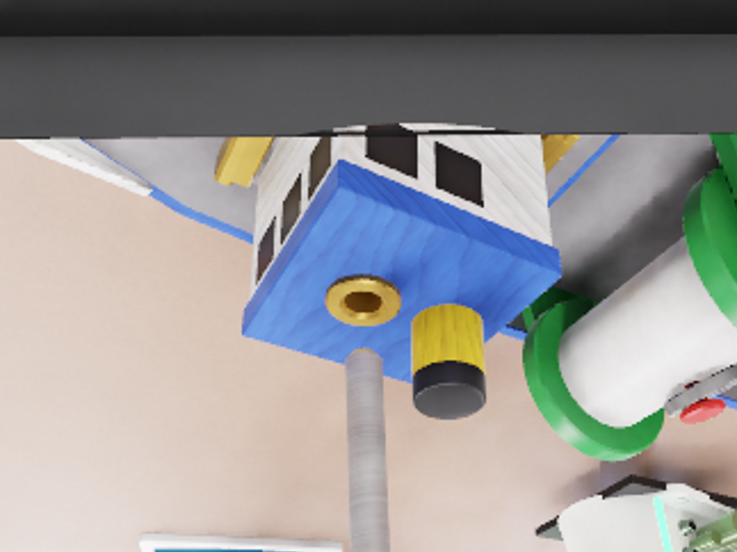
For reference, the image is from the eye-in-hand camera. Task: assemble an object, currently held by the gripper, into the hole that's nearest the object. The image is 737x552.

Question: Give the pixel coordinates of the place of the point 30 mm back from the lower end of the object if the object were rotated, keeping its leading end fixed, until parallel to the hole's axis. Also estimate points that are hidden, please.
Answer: (362, 479)
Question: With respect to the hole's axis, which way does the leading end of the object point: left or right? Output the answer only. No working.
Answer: left
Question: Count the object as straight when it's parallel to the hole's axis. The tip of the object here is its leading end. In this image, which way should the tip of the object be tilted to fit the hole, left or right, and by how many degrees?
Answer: Right, 2 degrees
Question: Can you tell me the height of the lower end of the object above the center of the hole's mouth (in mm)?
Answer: 13 mm
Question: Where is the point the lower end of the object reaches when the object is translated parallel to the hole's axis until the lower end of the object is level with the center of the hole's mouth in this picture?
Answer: (363, 301)
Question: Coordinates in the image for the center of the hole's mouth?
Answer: (363, 305)
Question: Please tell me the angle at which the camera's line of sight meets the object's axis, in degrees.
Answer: 64°
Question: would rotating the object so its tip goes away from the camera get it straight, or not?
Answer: yes
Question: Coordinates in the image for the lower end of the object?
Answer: (363, 352)
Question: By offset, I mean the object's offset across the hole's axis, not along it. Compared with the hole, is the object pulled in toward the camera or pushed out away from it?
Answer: Pulled in
